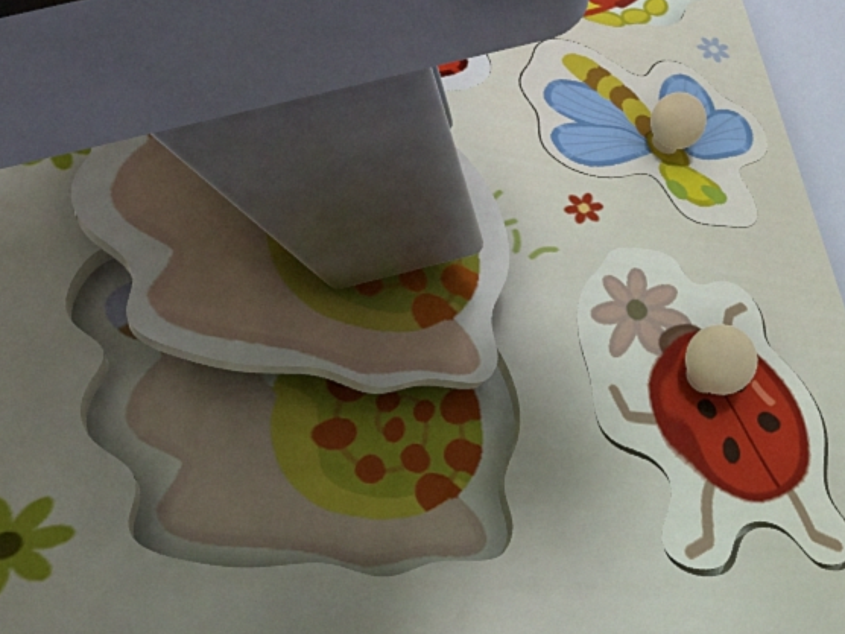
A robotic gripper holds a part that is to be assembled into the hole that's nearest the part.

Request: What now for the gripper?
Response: Swing the part's top 6° to the left and 10° away from the viewer, pivoting on its lower end. Shift the part 1 mm to the right and 23 mm toward the viewer. Then slide it straight in.
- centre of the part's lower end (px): (291, 217)
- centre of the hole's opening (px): (296, 391)
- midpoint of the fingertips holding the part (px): (391, 194)
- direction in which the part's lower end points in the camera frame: [-0.42, 0.37, 0.83]
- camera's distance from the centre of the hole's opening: 11.2 cm

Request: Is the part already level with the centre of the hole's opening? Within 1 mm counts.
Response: no
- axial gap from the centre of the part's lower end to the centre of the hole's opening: 13 mm
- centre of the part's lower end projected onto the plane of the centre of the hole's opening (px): (291, 264)
